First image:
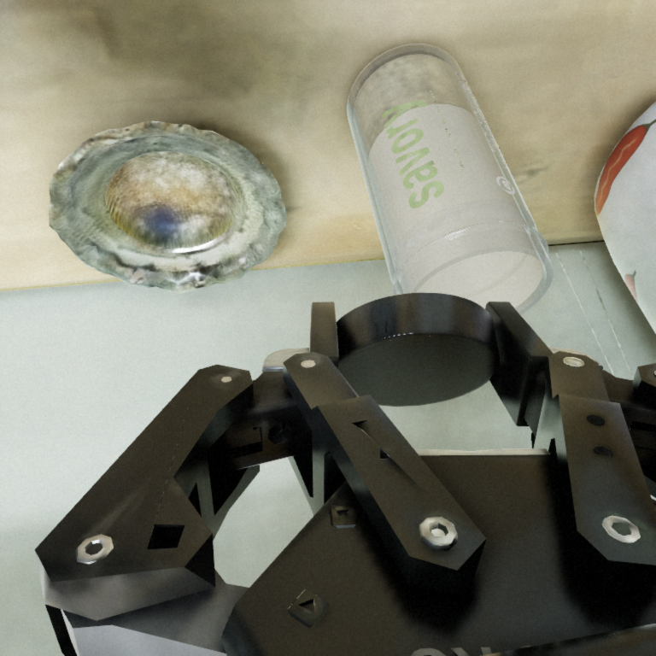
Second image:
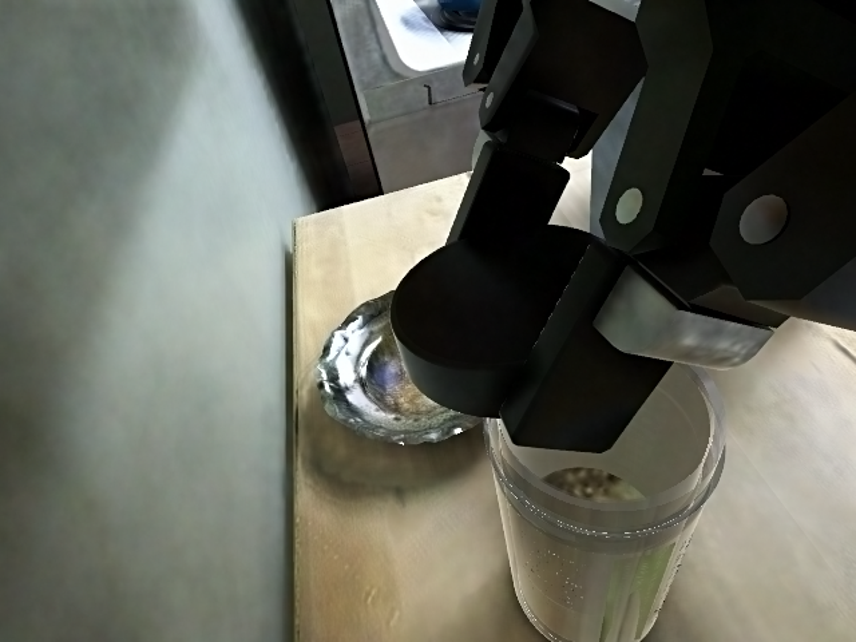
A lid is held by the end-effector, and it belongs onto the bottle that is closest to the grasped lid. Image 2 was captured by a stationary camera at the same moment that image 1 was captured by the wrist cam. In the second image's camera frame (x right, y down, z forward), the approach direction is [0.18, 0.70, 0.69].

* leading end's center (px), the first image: (409,338)
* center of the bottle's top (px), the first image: (476,297)
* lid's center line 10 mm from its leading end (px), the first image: (412,367)
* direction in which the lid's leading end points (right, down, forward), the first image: [-0.03, -0.86, 0.51]
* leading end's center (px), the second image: (512,330)
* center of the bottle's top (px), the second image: (598,401)
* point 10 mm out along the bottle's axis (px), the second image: (601,370)
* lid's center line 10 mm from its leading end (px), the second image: (506,294)
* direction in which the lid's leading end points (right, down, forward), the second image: [0.24, 0.76, 0.60]
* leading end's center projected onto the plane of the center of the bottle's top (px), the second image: (514,346)
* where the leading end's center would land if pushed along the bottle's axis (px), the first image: (405,323)

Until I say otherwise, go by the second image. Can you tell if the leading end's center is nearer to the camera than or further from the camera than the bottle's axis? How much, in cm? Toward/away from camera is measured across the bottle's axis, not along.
1.51 cm further

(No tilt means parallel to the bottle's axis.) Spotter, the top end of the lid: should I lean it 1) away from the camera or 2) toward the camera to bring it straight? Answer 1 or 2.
2

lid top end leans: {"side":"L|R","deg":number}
{"side":"L","deg":4}

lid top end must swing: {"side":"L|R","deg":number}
{"side":"R","deg":4}
